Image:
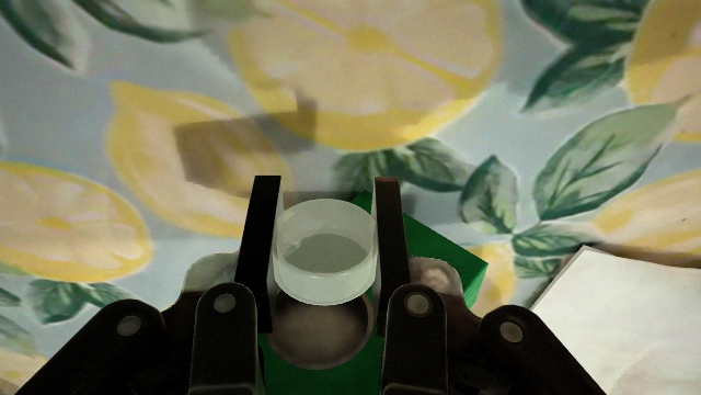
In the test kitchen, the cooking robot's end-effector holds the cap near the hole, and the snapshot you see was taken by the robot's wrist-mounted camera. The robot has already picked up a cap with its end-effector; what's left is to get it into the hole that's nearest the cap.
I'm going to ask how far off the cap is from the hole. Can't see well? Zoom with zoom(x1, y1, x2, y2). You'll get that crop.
zoom(180, 155, 420, 395)
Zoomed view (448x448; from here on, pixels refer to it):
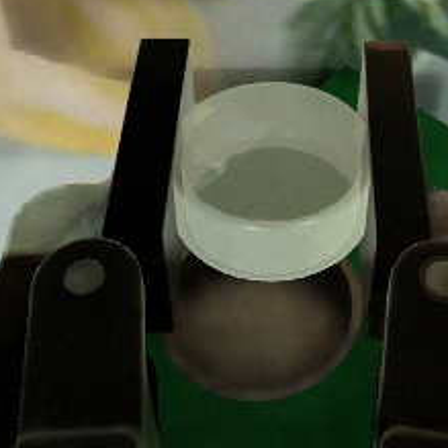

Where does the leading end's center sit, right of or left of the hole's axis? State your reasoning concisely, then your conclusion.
Leading end at (272, 206), hole at (258, 302)
Gap along the axis ≈ 30.0 mm
Pushed straight in, it lands at (274, 316)
Its miss has a component of 15.6 px right
Scale that way ≈ 6.12 px/mm
Offset = 15.6 / 6.12 = 2.5 mm
=> right

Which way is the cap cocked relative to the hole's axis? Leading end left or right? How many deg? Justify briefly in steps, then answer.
Leading end at (272, 206)
10 mm back along its center line: (271, 155)
If it were straight, that would be at (271, 162)
The difference has a component of 0.7 px right
At about 7.47 px/mm, that's 0.7 / 7.47 = 0.1 mm
Its back end leans asin(0.1 / 10) = 1° that way, so its leading end points left
=> 1° left

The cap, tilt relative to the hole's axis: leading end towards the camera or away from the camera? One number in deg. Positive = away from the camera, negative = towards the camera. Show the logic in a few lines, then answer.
If it were straight, the cap would be seen about 36° from end-on
It's seen about 43° from end-on
Its back end leans 43 - 36 = 7° away from the camera, so its leading end points towards the camera
=> -7

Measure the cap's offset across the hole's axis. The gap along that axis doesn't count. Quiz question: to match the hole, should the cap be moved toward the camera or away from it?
Away from it
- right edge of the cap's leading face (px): (371, 203)
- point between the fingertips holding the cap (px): (275, 88)
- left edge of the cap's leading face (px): (172, 210)
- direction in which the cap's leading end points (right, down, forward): [-0.02, 0.77, 0.64]
